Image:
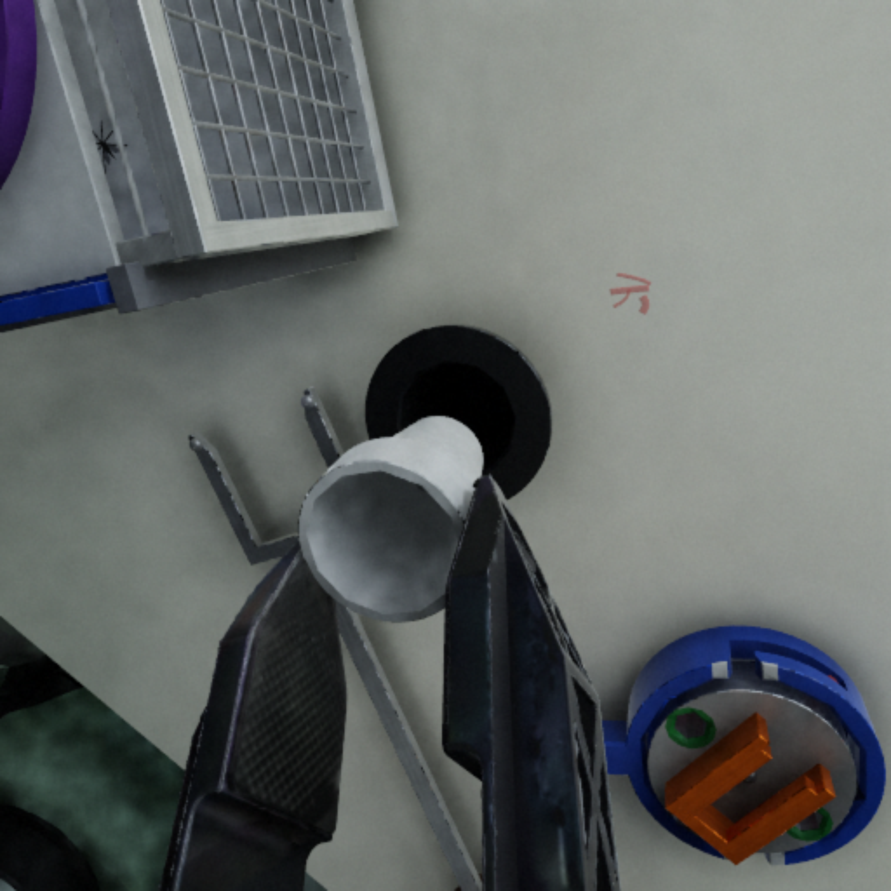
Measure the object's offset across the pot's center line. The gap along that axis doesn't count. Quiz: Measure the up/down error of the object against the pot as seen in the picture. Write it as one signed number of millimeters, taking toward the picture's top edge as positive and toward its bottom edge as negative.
-2 mm
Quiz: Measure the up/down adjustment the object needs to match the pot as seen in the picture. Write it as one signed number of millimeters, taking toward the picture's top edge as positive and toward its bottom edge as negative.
+2 mm
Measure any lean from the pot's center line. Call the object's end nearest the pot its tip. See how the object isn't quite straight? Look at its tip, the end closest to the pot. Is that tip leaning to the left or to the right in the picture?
Left
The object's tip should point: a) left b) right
b
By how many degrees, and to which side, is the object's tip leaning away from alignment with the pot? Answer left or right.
2 degrees, left
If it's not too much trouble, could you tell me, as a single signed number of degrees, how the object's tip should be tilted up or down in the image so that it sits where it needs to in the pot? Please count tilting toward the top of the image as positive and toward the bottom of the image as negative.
-3°
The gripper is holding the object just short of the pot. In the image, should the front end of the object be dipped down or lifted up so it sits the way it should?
down
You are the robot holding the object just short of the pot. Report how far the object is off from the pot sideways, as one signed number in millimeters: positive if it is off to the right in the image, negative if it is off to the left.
+3 mm
